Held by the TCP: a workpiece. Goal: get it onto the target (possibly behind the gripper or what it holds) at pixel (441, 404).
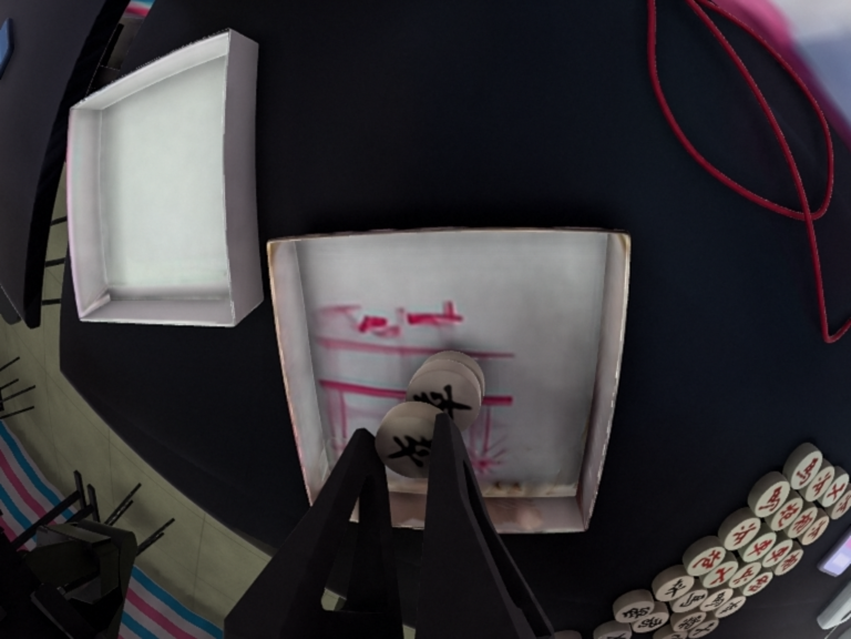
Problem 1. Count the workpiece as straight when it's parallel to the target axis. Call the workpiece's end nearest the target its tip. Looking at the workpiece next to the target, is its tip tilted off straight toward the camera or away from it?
Its tip is tilted off toward the camera.
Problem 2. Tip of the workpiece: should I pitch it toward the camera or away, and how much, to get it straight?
Away, 3°
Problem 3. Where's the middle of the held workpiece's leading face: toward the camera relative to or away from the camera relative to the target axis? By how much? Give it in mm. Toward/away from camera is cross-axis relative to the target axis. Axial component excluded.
Away, 11.7 mm
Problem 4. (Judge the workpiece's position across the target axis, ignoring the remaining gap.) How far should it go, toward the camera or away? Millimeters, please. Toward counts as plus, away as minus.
+11.7 mm
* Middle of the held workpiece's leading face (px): (418, 432)
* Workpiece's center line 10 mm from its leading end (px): (412, 449)
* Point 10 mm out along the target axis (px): (438, 418)
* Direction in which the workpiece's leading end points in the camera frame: [0.17, -0.30, 0.94]
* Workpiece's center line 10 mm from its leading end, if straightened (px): (413, 448)
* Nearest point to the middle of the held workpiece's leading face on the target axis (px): (440, 409)
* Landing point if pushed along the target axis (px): (420, 428)
